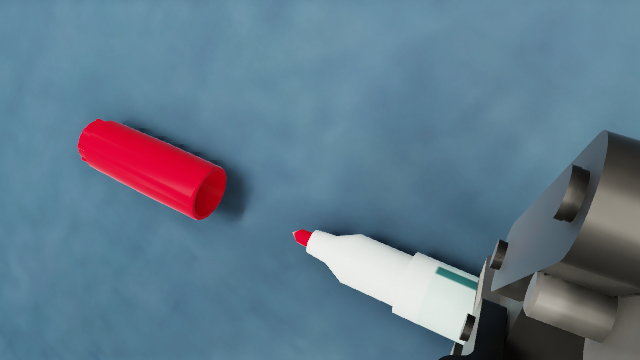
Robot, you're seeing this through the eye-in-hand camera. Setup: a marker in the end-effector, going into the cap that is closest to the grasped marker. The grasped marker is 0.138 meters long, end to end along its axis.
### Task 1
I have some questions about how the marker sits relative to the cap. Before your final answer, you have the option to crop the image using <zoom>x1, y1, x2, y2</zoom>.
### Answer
<zoom>180, 90, 440, 350</zoom>
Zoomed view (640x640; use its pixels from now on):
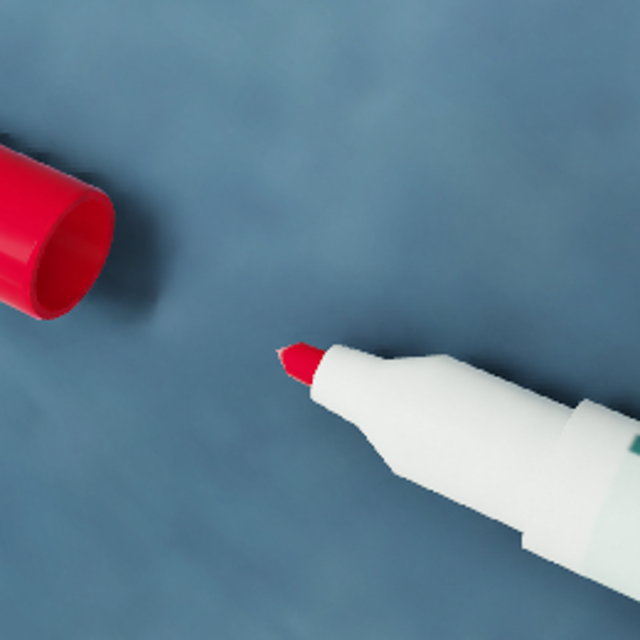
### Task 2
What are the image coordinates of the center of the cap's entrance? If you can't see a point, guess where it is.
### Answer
(73, 256)
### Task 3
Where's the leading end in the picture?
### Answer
(276, 350)
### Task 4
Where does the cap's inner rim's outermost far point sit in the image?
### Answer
(98, 267)
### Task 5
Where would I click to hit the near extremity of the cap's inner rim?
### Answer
(46, 243)
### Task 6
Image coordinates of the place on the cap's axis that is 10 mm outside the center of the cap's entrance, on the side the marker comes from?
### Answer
(143, 289)
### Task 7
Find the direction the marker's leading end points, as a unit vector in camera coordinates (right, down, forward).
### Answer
[-0.87, -0.35, 0.34]
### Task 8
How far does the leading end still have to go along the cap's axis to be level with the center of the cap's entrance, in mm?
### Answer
27 mm
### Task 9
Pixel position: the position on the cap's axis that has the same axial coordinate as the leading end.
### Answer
(270, 348)
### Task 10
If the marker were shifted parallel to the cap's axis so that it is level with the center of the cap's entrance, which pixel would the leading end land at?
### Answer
(81, 258)
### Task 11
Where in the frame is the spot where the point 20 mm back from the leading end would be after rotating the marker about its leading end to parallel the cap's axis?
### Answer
(432, 423)
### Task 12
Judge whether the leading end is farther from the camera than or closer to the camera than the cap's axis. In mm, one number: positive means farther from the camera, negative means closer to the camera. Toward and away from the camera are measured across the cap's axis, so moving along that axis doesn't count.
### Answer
2
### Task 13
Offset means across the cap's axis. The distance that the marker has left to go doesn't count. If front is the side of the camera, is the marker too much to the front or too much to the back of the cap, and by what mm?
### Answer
Too much to the back, 2 mm.
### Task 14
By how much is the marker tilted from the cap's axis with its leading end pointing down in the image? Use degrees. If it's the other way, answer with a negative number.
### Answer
1
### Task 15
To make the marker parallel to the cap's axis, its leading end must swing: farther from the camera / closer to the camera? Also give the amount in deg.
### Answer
1° closer
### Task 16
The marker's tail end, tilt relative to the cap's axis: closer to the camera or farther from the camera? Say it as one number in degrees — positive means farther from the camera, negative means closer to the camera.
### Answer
-1
